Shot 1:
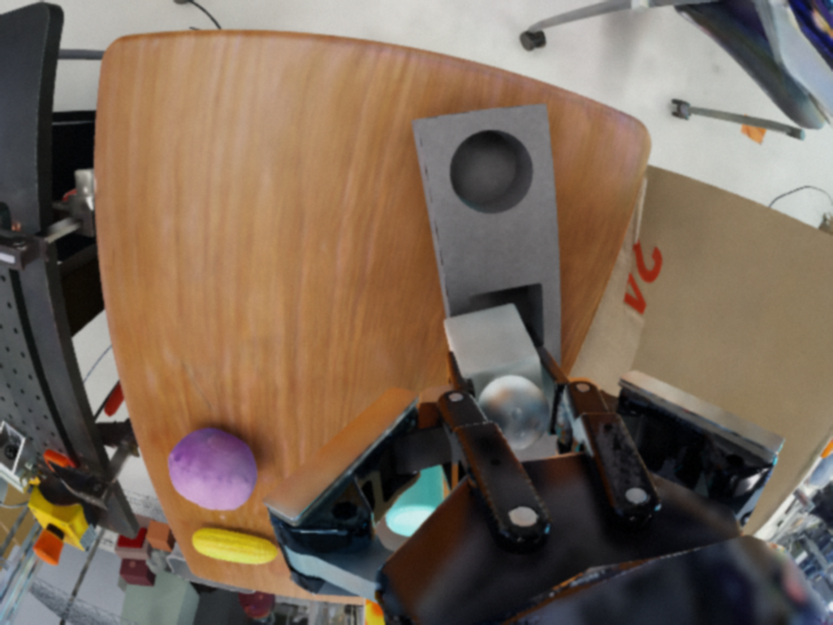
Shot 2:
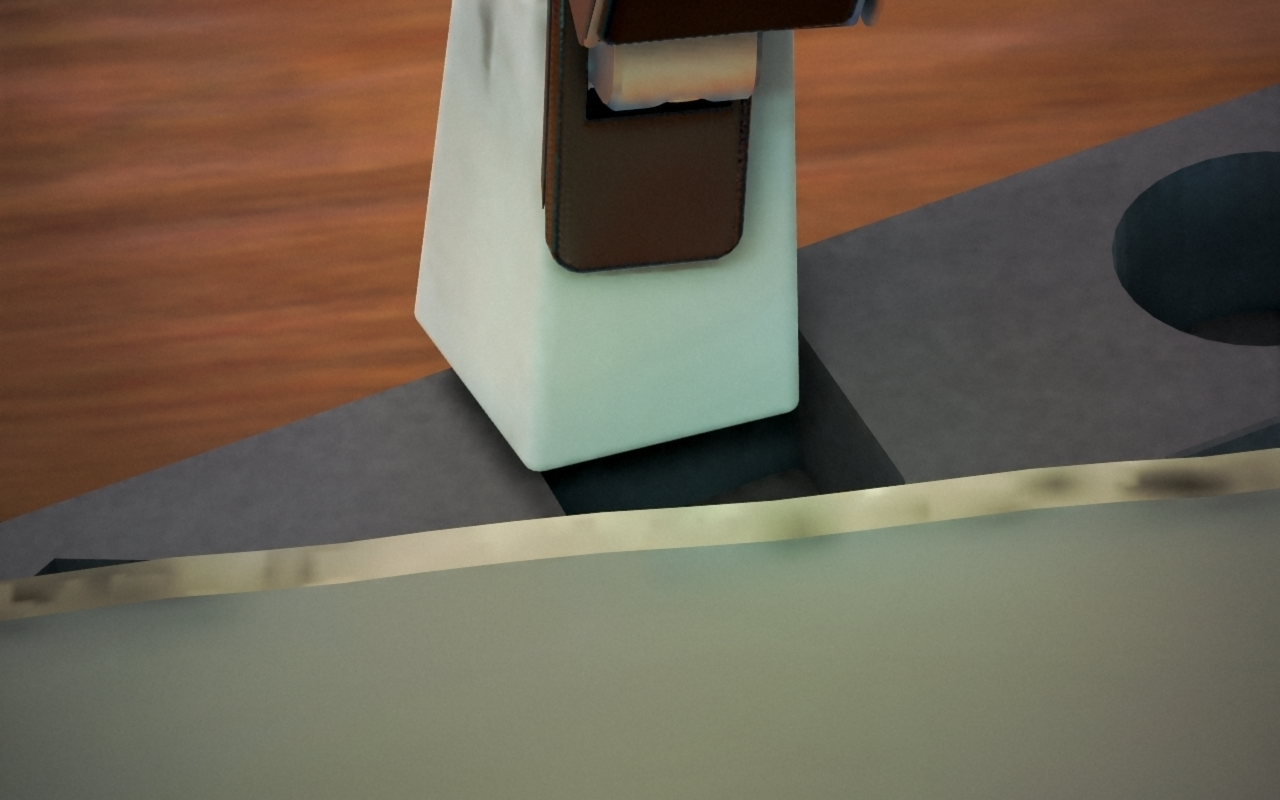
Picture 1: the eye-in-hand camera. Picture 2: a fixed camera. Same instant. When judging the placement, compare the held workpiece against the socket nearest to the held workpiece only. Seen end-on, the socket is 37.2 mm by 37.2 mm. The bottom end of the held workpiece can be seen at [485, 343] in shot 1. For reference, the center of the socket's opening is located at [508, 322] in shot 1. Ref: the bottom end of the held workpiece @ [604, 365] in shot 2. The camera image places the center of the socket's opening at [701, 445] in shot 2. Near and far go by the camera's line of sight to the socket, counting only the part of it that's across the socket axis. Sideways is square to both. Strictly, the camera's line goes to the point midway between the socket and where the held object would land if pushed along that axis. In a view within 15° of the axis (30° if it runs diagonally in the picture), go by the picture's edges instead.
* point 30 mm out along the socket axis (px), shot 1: [525, 355]
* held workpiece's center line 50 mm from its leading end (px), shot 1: [504, 391]
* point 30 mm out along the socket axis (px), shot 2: [675, 249]
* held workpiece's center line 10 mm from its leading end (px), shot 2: [607, 295]
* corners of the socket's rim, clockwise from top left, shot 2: [498, 404], [782, 306], [910, 487], [614, 594]
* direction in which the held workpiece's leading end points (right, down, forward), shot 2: [-0.05, 0.81, 0.58]
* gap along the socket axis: 5 mm
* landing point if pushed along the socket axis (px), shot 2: [608, 395]
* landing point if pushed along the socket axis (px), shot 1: [483, 338]
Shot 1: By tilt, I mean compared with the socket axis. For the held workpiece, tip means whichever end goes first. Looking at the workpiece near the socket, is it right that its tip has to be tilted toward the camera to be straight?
Yes
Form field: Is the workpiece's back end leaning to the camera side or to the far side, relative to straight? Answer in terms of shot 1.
The back end leans 10° to the camera side.
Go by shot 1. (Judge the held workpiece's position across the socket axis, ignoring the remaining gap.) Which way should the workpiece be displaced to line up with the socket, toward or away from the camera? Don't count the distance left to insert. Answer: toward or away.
toward
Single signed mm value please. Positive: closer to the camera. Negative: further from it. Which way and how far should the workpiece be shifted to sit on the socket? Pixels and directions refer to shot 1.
2
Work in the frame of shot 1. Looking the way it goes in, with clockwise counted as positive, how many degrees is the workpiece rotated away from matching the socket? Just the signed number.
-3
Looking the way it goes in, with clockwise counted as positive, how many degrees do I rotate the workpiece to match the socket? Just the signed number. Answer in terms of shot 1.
+3
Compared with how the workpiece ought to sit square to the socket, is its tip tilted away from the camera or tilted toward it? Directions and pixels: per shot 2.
Toward it
